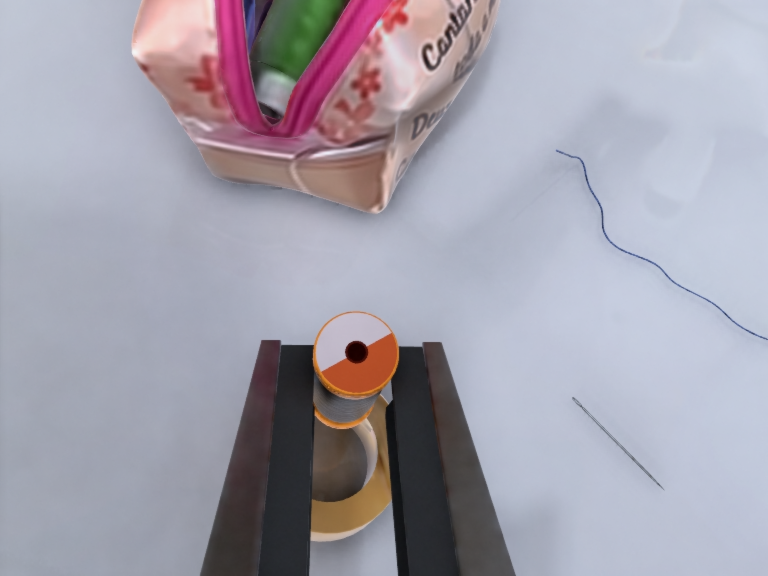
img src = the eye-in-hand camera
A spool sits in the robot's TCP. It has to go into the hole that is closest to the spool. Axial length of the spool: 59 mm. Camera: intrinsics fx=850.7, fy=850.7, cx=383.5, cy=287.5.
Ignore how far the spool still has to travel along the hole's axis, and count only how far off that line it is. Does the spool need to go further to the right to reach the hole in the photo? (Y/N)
N

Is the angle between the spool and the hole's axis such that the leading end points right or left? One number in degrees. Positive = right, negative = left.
+3.2

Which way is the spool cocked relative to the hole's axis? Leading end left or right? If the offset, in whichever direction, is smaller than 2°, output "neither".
Right

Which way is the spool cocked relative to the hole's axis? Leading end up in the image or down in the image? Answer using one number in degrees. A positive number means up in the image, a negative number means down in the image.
+5.7

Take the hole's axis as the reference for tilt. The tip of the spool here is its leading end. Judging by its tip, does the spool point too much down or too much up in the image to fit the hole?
up

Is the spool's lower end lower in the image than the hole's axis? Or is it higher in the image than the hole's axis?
Higher

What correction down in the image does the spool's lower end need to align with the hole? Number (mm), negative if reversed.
+12.4
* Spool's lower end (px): (341, 396)
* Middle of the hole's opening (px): (327, 449)
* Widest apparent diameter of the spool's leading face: 65 px
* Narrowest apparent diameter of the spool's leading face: 65 px
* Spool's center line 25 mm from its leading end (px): (347, 380)
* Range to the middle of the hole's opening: 23.8 cm
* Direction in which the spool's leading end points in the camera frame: [-0.10, 0.28, 0.96]
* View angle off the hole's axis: 12.1°
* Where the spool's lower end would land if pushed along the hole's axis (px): (337, 405)
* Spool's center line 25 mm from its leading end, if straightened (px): (353, 370)
